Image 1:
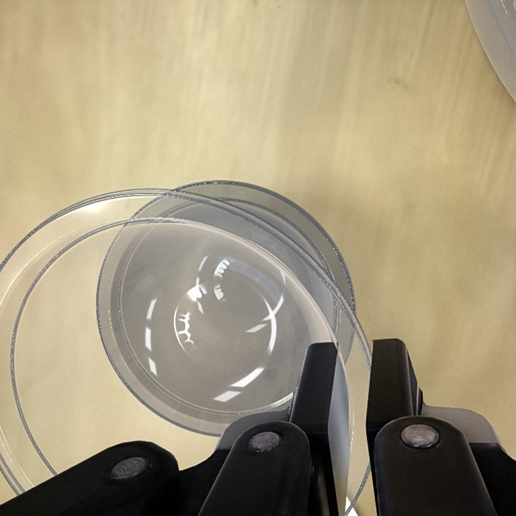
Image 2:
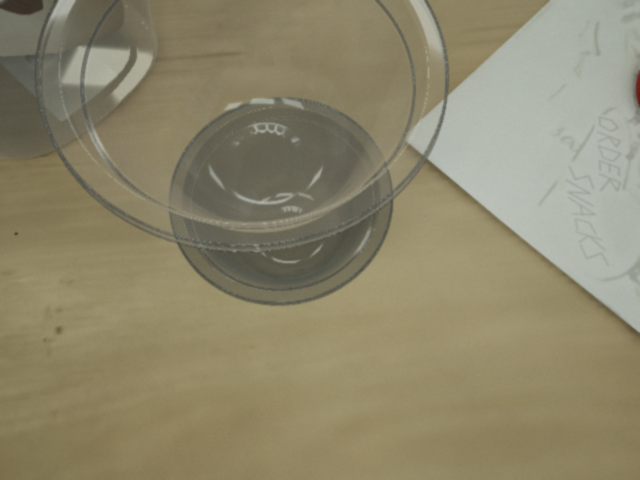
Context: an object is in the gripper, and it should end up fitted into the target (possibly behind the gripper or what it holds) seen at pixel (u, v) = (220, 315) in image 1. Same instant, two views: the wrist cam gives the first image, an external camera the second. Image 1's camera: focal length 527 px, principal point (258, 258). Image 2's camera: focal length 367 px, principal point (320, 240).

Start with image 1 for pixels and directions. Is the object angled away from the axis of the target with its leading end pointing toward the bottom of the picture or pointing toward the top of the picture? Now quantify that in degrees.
2.9 deg up

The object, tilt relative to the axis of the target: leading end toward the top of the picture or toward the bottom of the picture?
Up

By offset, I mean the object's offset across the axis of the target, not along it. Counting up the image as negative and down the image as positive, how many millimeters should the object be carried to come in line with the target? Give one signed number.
+2.5 mm

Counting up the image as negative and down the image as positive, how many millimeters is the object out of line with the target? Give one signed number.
-2.5 mm

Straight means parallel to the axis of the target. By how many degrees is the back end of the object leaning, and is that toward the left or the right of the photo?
2.7°, toward the left.

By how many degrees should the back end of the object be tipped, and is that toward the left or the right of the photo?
2.7°, toward the right.
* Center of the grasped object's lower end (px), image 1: (220, 326)
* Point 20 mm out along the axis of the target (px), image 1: (207, 331)
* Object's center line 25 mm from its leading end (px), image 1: (197, 356)
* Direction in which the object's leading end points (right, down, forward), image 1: [0.19, -0.21, 0.96]
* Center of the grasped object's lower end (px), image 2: (266, 158)
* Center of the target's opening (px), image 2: (281, 191)
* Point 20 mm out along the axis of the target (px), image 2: (276, 168)
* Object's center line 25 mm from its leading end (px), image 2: (261, 120)
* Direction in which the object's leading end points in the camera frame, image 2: [-0.07, 0.26, 0.96]
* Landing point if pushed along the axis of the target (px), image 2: (273, 183)
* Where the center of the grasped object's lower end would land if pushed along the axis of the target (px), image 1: (232, 309)

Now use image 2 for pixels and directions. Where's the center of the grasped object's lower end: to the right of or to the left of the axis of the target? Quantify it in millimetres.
2.7 mm left

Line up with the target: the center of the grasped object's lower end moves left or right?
Right
